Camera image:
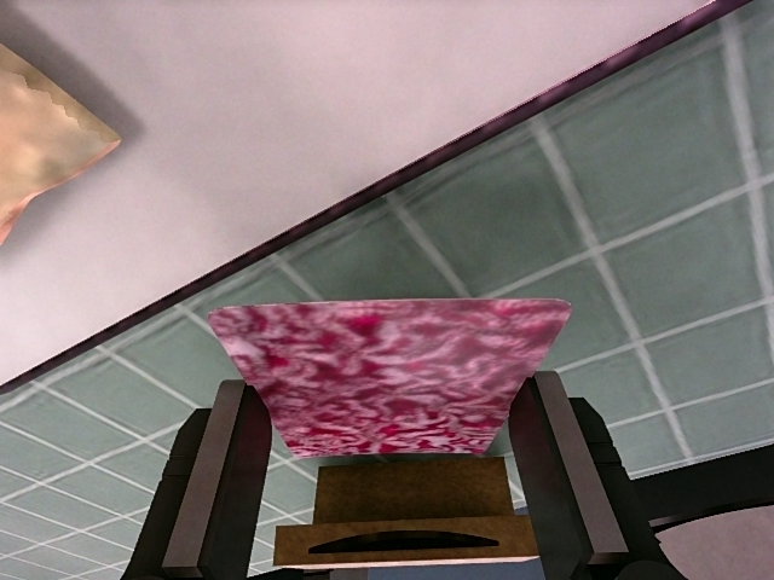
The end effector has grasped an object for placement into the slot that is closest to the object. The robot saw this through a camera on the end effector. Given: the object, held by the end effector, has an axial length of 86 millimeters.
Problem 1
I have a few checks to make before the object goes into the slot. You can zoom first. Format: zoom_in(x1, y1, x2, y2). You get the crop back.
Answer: zoom_in(190, 180, 590, 580)
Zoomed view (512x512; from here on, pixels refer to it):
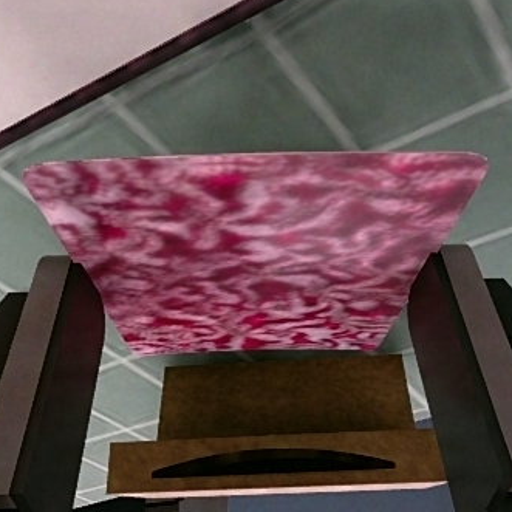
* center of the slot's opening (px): (271, 460)
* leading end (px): (255, 350)
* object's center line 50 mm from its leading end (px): (256, 271)
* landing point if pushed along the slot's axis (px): (265, 371)
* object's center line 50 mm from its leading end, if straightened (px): (222, 282)
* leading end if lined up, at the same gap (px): (260, 452)
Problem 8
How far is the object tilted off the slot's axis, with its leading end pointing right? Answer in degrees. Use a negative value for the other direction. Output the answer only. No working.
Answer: -6
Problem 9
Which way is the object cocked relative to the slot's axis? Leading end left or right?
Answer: left
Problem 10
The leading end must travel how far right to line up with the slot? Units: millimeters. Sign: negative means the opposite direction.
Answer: 1.1
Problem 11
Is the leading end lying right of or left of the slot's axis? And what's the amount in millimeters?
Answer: left, 1.1 mm
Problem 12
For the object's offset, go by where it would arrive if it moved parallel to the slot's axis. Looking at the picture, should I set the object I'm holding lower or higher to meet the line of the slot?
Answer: lower
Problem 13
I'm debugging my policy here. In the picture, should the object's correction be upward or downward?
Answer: Downward
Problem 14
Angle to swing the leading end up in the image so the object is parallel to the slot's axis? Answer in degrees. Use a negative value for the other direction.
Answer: 2
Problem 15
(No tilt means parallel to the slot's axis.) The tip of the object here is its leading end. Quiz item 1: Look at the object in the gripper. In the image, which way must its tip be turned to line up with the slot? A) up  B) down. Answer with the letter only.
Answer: A
